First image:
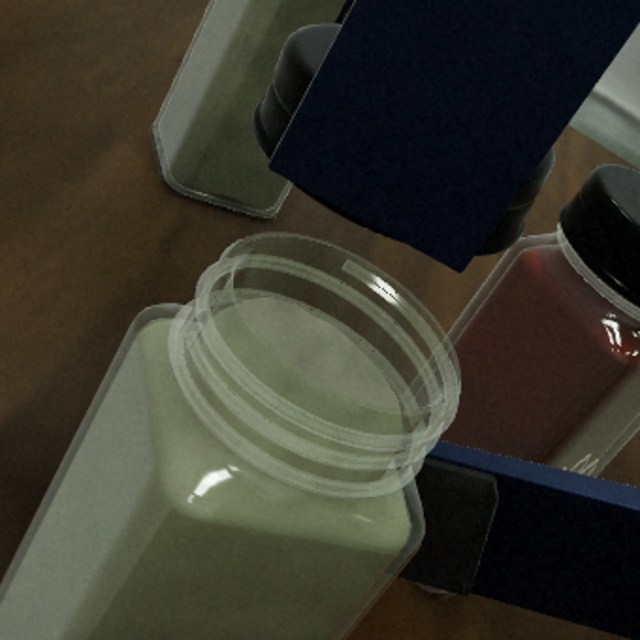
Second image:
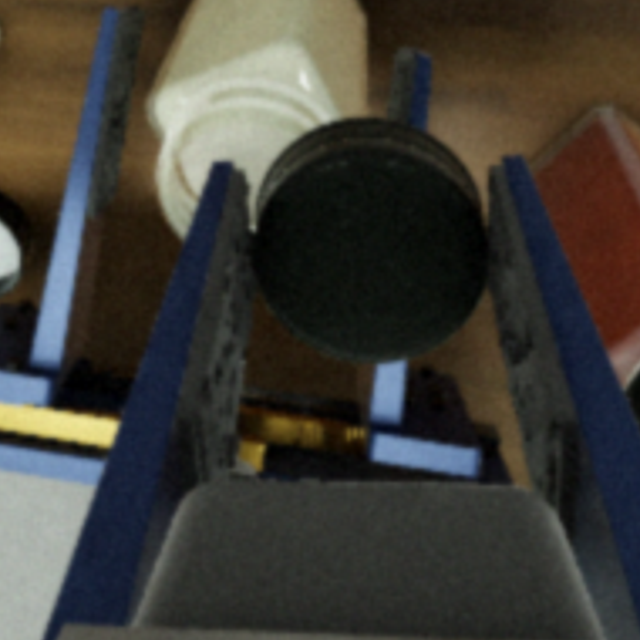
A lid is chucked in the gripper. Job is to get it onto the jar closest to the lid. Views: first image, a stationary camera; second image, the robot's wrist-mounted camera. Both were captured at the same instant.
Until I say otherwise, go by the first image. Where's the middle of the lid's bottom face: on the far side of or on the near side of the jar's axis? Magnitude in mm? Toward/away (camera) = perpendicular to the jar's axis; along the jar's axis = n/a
far side, 23.4 mm
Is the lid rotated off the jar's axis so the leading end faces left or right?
right
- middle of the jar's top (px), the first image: (346, 318)
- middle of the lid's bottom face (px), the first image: (389, 172)
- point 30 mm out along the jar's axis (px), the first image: (470, 126)
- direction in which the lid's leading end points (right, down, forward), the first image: [-0.37, 0.76, 0.54]
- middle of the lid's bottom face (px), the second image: (368, 221)
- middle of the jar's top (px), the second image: (245, 196)
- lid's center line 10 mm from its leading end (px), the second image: (369, 253)
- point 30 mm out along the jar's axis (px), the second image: (222, 310)
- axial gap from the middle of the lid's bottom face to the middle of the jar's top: 10.5 mm
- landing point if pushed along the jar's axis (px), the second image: (367, 186)
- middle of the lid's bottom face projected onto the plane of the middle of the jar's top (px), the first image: (354, 229)
